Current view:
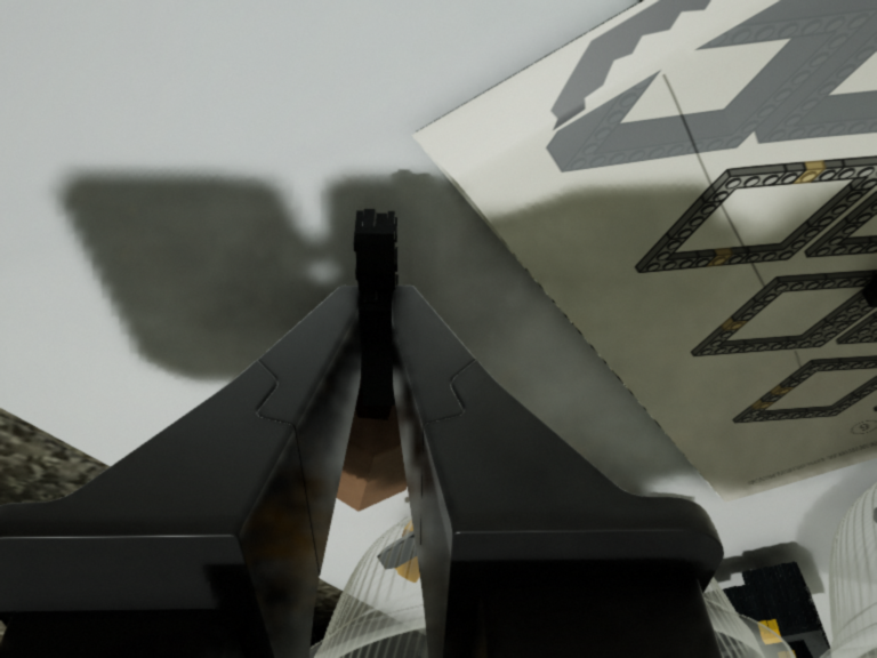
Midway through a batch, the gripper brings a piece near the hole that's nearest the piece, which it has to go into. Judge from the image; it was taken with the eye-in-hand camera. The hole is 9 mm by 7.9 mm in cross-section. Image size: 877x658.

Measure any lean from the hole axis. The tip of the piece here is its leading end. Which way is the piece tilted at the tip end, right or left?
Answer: Right
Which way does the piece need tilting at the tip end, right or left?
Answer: Left
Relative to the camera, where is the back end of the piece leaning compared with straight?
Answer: Away from the camera
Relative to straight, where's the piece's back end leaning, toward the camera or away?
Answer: It's leaning away from the camera.
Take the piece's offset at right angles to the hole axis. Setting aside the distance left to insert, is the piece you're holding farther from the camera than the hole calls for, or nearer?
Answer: Nearer
